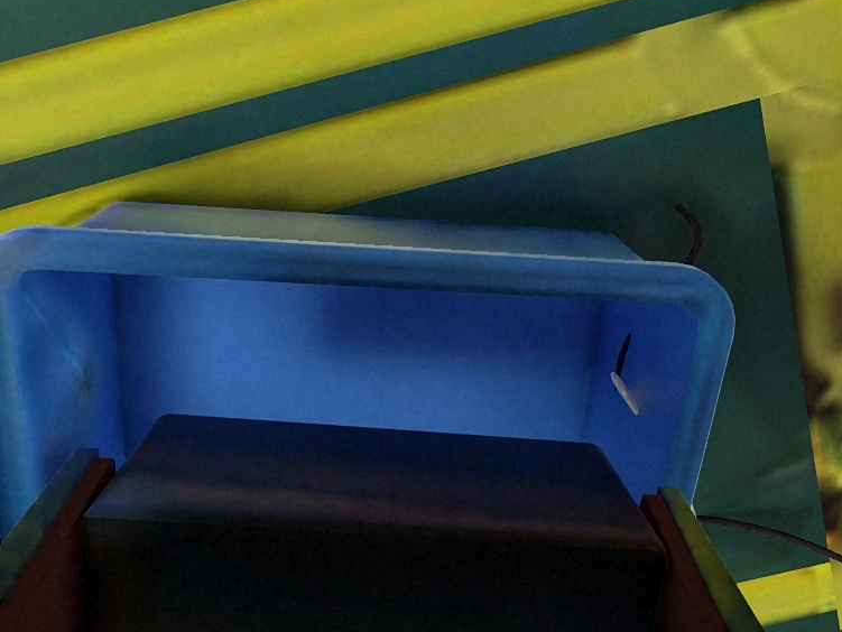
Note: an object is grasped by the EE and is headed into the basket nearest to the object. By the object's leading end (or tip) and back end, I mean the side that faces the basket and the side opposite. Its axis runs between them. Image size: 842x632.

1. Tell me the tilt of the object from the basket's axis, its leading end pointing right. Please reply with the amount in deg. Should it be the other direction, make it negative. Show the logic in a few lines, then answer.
Leading end at (379, 478)
30 mm back along its center line: (377, 559)
If it were straight, that would be at (381, 582)
The difference has a component of 3.4 px left
At about 5.99 px/mm, that's 3.4 / 5.99 = 0.6 mm
Its back end leans asin(0.6 / 30) = 1° that way, so its leading end points right
=> 1
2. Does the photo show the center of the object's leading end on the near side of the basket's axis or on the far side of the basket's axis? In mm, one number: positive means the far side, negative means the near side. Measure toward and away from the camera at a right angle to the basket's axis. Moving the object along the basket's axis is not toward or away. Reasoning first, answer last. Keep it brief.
Leading end at (379, 478), basket at (357, 476)
Gap along the axis ≈ 6.0 mm
Pushed straight in, it lands at (379, 462)
Its miss has a component of 14.0 px to the near side
Scale that way ≈ 4.02 px/mm
Offset = 14.0 / 4.02 = 3.5 mm
=> -3.5
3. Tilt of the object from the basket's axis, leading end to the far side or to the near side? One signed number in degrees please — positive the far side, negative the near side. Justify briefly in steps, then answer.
If it were straight, the object would be seen about 35° from end-on
It's seen about 26° from end-on
Its back end leans 35 - 26 = 9° to the near side, so its leading end points to the far side
=> 9
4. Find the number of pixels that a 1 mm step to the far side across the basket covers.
4.0
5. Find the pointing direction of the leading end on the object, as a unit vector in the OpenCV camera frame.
[-0.05, -0.24, 0.97]
